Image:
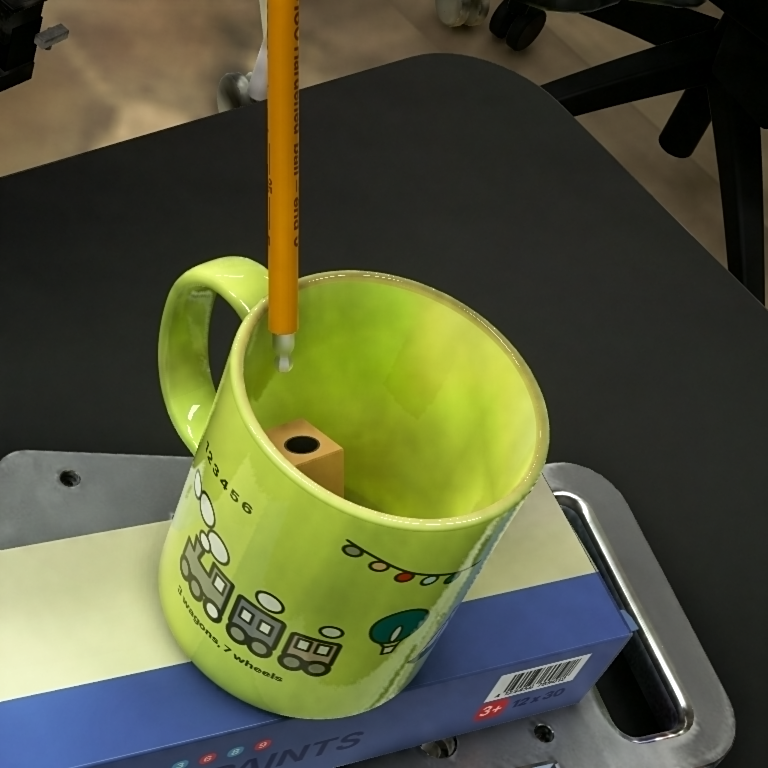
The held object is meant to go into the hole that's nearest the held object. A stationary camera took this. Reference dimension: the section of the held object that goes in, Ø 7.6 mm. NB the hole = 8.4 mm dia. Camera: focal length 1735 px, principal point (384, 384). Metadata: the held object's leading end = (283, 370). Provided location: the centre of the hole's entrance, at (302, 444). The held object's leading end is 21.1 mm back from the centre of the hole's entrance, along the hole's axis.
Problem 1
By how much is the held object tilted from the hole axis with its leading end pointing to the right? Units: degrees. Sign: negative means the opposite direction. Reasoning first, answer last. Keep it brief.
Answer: Leading end at (283, 370)
50 mm back along its center line: (283, 184)
If it were straight, that would be at (278, 191)
The difference has a component of 4.4 px to the right
At about 4.04 px/mm, that's 4.4 / 4.04 = 1.1 mm
Its tail end leans asin(1.1 / 50) = 1° that way, so its leading end points to the left
Final answer: -1
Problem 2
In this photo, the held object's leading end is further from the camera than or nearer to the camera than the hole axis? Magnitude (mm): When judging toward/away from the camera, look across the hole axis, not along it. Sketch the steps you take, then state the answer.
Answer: Leading end at (283, 370), hole at (302, 444)
Gap along the axis ≈ 21.1 mm
Pushed straight in, it lands at (285, 440)
Its miss has a component of 5.0 px further from the camera
Scale that way ≈ 1.93 px/mm
Offset = 5.0 / 1.93 = 2.6 mm
Final answer: further, 2.6 mm
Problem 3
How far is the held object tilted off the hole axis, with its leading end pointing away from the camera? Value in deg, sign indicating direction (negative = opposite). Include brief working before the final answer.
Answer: If it were straight, the held object would be seen about 62° from end-on
It's seen about 68° from end-on
Its tail end leans 68 - 62 = 6° further from the camera, so its leading end points nearer to the camera
Final answer: -6
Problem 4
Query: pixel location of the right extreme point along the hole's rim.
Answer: (318, 444)
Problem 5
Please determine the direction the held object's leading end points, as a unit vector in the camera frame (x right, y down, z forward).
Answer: [-0.02, 0.92, 0.39]
